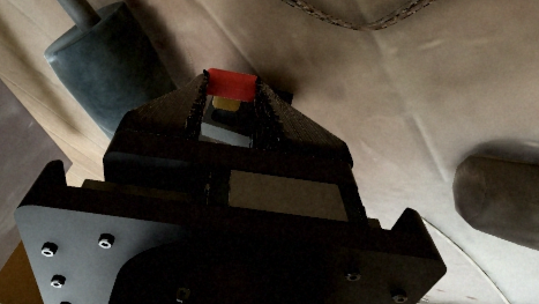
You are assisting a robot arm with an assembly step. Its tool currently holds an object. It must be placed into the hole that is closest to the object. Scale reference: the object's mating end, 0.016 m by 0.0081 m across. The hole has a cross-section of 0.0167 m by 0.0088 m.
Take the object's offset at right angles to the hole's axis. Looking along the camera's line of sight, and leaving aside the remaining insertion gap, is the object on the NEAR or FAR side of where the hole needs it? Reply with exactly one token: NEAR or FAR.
FAR
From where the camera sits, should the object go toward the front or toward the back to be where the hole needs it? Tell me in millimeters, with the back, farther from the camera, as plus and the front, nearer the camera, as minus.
-2.0 mm
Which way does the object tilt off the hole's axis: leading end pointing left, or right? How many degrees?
6 deg left
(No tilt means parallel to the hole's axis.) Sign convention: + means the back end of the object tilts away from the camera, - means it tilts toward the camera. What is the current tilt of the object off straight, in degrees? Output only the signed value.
-5
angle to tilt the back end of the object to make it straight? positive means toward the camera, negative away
-5°
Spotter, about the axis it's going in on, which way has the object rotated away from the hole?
Counterclockwise
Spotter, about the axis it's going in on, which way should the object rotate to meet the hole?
Clockwise
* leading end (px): (225, 105)
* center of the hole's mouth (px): (224, 117)
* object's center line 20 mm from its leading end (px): (229, 88)
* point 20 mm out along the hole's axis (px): (225, 99)
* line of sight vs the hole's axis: 31 deg
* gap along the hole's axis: 10.6 mm
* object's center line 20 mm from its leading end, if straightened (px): (226, 85)
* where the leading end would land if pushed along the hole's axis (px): (225, 114)
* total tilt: 8 deg
